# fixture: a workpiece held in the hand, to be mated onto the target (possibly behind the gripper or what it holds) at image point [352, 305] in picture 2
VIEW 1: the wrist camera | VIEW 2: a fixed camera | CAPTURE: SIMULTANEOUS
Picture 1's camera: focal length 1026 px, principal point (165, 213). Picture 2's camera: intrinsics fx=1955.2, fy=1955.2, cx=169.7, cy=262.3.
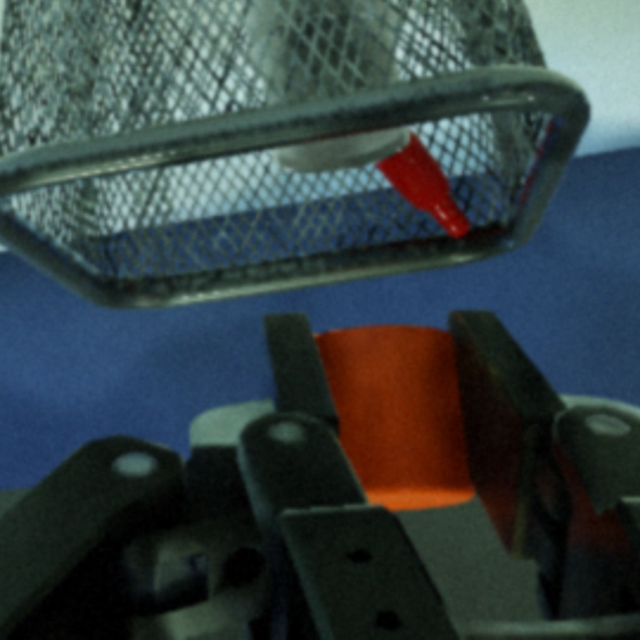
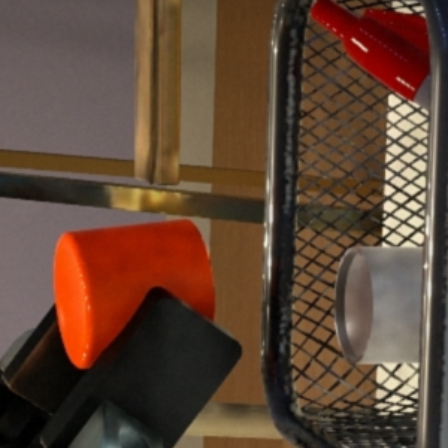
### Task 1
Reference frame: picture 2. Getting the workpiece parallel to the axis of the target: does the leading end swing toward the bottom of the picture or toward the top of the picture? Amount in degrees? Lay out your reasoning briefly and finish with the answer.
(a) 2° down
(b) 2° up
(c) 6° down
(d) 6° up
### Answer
Leading end at (193, 287)
20 mm back along its center line: (95, 297)
If it were straight, that would be at (94, 287)
The difference has a component of 10.5 px toward the bottom of the picture
At about 5.14 px/mm, that's 10.5 / 5.14 = 2.0 mm
Its rear end leans asin(2.0 / 20) = 6° that way, so its leading end points toward the top of the picture
So: c
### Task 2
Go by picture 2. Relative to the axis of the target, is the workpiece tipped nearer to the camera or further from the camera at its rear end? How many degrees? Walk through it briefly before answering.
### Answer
If it were straight, the workpiece would be seen about 75° from end-on
It's seen about 73° from end-on
Its rear end leans 75 - 73 = 2° nearer to the camera, so its leading end points further from the camera
So: 2° nearer
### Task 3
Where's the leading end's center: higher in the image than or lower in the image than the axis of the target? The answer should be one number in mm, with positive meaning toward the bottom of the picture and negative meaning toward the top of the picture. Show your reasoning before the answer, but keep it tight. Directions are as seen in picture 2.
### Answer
Leading end at (193, 287), target at (352, 305)
Gap along the axis ≈ 33.3 mm
Pushed straight on, it lands at (353, 286)
Its miss has a component of 18.8 px toward the top of the picture
Scale that way ≈ 4.96 px/mm
Offset = 18.8 / 4.96 = 3.8 mm
So: -3.8
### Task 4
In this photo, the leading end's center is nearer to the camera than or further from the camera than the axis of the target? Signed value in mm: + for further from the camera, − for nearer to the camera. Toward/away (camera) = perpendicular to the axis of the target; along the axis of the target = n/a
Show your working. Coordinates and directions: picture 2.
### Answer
Picture 2: leading end at (193, 287), target at (352, 305)
Picture 1: leading end at (371, 346), target at (340, 150)
Let g be the gap along the axis, d the offset away from picture 2's camera, and s the offset downward in picture 2
s ≈ -3.8 mm
In picture 2 it looks 31.2 mm out along the axis: 0.94 g + 0.33 d = 31.2
In picture 1 it looks 0.0 mm across the axis (right is positive): 0.99 d - 0.16 s = 0.0
Solving: g = 33.4 mm, d = -0.6 mm
So: -0.6
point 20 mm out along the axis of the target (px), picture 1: (358, 263)
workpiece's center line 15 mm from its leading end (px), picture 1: (380, 437)
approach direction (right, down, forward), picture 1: [-0.10, -0.95, 0.29]
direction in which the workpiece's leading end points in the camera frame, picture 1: [-0.02, -0.93, 0.37]
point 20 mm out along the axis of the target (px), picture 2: (257, 305)
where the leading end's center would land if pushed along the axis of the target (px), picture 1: (341, 157)
